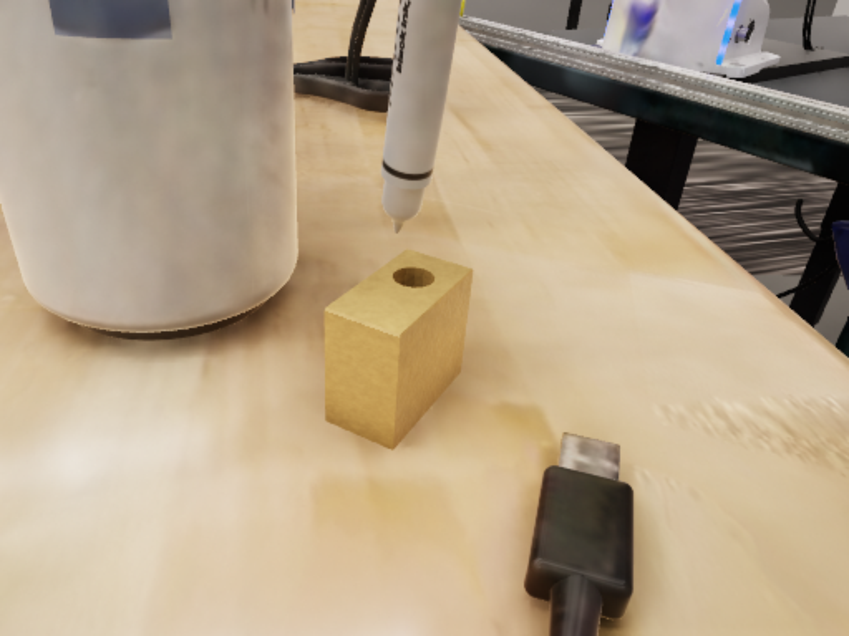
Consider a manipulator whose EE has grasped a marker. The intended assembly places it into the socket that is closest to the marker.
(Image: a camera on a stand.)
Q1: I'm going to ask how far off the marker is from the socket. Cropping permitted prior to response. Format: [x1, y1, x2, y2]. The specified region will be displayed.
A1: [260, 60, 500, 300]
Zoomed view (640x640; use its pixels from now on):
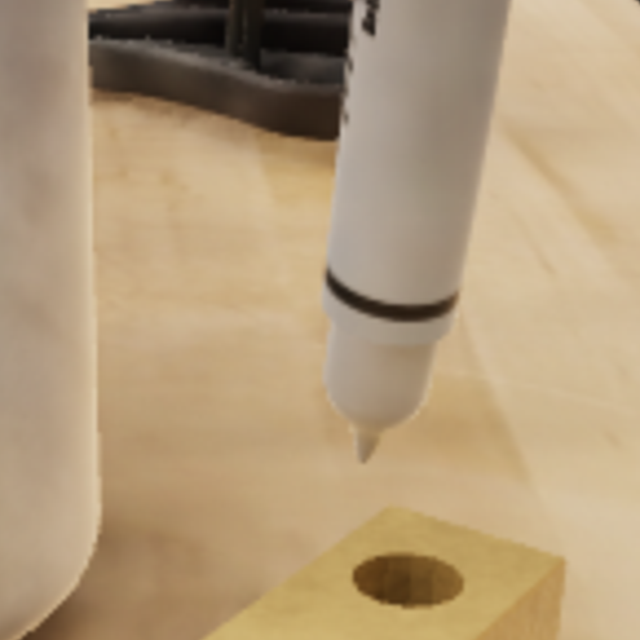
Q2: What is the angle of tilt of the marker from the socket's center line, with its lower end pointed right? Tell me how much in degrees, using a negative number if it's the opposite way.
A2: -5
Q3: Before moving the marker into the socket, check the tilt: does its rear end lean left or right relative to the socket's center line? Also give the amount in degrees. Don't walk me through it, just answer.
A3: 5 deg right
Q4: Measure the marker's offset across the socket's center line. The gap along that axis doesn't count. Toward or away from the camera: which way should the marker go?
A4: Toward the camera
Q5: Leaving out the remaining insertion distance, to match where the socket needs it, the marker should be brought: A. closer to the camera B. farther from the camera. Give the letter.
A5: A
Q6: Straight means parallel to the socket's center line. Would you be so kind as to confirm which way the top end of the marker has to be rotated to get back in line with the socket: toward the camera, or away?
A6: Away
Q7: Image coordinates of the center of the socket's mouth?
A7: [408, 579]
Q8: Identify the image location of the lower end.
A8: [363, 460]
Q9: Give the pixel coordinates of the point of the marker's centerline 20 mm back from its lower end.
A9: [397, 248]
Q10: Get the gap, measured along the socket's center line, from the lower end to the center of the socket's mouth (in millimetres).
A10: 8
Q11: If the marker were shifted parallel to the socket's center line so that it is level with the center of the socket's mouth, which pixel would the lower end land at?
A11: [358, 546]
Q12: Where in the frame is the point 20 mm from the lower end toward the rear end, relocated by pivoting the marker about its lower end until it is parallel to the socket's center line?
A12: [375, 222]
